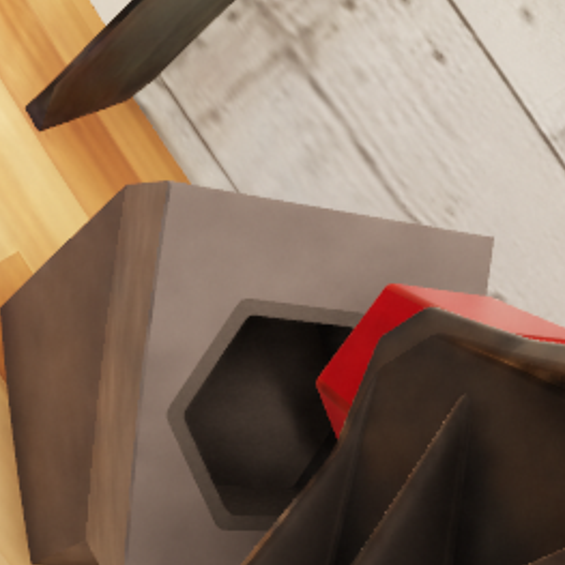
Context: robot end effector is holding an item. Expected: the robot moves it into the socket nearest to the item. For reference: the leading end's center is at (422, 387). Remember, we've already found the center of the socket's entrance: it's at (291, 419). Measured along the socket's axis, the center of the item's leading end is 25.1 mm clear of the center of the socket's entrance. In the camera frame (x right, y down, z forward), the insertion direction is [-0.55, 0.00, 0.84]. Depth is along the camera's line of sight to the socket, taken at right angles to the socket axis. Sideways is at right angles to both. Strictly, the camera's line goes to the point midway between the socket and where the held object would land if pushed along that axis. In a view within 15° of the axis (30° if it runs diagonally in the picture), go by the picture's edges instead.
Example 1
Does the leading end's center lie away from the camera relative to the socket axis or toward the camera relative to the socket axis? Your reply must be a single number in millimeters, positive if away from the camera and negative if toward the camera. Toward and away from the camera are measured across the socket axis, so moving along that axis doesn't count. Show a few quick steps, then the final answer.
Leading end at (422, 387), socket at (291, 419)
Gap along the axis ≈ 25.1 mm
Pushed straight in, it lands at (365, 367)
Its miss has a component of 47.3 px away from the camera
Scale that way ≈ 4.46 px/mm
Offset = 47.3 / 4.46 = 10.6 mm
=> 10.6
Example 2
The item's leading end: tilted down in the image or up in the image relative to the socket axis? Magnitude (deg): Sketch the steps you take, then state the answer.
Leading end at (422, 387)
10 mm back along its center line: (445, 402)
If it were straight, that would be at (449, 396)
The difference has a component of 7.7 px down in the image
At about 5.65 px/mm, that's 7.7 / 5.65 = 1.4 mm
Its rear end leans asin(1.4 / 10) = 8° that way, so its leading end points up in the image
=> up, 8°
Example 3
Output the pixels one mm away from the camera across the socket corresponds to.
4.6
